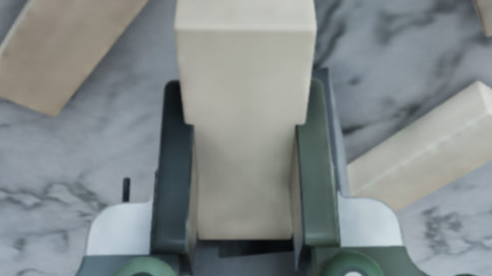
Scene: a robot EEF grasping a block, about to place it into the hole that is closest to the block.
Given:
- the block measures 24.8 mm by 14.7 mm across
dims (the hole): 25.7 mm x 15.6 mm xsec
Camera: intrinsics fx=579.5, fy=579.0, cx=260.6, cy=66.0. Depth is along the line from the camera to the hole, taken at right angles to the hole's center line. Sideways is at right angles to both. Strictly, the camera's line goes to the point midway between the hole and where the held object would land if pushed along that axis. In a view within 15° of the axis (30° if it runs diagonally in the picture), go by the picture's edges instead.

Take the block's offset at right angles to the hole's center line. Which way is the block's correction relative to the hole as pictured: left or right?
Right

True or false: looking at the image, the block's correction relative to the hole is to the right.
True

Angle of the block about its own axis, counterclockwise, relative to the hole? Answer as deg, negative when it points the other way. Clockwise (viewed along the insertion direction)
+1

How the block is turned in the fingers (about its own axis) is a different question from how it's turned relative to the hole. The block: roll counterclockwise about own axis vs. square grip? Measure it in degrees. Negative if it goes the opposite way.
-1

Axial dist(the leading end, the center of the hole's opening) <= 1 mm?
No

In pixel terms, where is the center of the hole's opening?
(263, 227)

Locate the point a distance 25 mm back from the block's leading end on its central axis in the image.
(245, 162)

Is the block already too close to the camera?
No

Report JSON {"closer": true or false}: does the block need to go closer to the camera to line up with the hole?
{"closer": true}

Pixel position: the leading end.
(244, 215)

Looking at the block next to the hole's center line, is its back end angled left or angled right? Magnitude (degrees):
13 degrees right

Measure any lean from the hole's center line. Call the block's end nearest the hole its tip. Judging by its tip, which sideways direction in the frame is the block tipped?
Left

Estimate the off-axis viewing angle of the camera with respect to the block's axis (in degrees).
30

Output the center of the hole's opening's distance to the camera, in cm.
16.8 cm

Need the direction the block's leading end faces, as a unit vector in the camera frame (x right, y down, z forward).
[-0.02, 0.70, 0.72]

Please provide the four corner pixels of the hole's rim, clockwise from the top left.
(220, 207), (307, 197), (310, 249), (217, 258)

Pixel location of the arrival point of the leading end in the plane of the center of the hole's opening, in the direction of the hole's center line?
(250, 227)

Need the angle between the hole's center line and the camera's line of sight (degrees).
30
